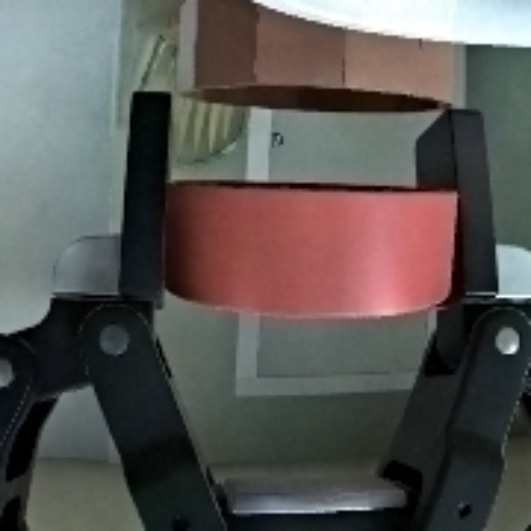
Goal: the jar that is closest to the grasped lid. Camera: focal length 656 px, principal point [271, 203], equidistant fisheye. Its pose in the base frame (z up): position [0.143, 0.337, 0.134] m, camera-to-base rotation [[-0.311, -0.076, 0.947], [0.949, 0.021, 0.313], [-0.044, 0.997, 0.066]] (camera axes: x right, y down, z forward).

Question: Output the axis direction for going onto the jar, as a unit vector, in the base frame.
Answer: [0.00, 0.00, -1.00]

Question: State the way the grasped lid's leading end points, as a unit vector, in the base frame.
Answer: [0.02, -0.01, -1.00]

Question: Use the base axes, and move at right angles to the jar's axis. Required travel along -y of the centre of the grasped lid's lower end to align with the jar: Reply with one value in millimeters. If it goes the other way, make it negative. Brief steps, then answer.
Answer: Move right ≈ 0.6 mm, along [-0.37, 0.93, 0.00]
Move farther from the camera ≈ -4.5 mm, along [0.93, 0.37, 0.00]
y: 0.6 × 0.93 + -4.5 × 0.37 = -1.1 mm
Final answer: +1.1

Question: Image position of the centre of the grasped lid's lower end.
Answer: [307, 185]

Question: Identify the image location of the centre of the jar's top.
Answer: [314, 101]

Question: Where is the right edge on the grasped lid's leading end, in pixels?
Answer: [455, 190]

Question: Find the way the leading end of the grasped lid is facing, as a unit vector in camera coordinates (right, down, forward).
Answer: [0.03, -1.00, -0.05]

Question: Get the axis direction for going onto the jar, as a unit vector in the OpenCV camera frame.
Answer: [0.04, -1.00, -0.07]

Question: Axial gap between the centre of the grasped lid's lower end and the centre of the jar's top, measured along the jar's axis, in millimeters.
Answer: 15.5 mm

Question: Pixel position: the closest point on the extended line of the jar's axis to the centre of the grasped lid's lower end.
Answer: [311, 186]

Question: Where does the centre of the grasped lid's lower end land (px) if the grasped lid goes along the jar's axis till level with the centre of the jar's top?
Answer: [311, 103]
